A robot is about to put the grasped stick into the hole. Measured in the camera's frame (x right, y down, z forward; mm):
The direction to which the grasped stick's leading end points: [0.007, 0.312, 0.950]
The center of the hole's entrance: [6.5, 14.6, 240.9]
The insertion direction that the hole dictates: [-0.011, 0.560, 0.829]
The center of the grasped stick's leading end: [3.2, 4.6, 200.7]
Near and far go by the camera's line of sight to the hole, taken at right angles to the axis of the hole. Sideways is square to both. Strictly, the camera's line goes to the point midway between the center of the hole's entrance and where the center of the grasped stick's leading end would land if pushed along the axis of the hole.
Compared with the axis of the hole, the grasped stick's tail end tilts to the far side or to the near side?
Near side

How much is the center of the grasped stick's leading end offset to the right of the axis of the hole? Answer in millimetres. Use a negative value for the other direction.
-2.9

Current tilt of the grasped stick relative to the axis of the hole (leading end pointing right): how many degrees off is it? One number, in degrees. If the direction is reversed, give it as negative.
0

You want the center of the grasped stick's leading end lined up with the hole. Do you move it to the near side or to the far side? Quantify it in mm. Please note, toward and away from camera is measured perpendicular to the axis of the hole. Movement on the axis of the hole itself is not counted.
14.4 mm to the far side
